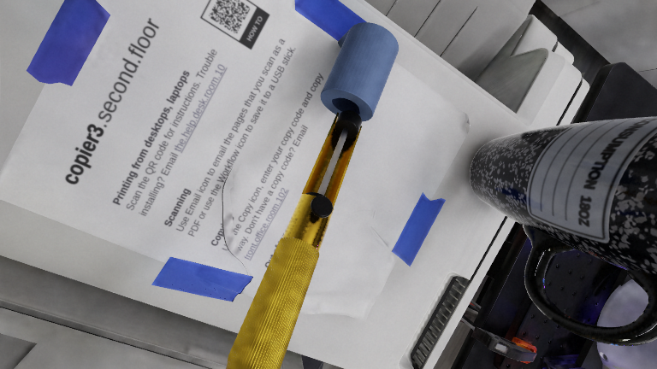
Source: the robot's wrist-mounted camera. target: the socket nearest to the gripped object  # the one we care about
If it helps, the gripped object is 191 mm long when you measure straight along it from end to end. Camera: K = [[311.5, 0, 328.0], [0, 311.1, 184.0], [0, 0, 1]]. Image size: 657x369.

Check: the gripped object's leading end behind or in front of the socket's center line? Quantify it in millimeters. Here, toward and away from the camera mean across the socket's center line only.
Behind, 4.4 mm

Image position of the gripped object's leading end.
(349, 119)

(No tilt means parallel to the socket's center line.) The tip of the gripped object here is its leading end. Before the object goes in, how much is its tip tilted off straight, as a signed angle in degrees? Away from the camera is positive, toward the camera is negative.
+23°

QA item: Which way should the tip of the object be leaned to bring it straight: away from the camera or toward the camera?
The tip should be leaned 23° toward the camera.

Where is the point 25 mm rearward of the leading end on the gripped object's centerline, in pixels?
(339, 145)

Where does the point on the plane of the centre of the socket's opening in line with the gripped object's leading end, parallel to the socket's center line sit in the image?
(352, 112)

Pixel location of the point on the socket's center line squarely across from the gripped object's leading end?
(343, 113)

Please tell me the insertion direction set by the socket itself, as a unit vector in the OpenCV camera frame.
[0.37, -0.90, 0.22]

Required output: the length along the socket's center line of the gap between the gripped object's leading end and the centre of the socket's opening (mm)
4.9 mm

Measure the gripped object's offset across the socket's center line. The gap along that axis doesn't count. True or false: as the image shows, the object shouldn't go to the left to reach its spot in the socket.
False

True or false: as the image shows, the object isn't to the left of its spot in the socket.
True

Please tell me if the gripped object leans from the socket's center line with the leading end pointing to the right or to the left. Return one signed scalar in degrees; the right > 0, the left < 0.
0

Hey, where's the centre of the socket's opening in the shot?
(346, 106)

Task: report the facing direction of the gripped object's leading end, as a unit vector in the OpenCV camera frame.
[0.29, -0.76, 0.58]
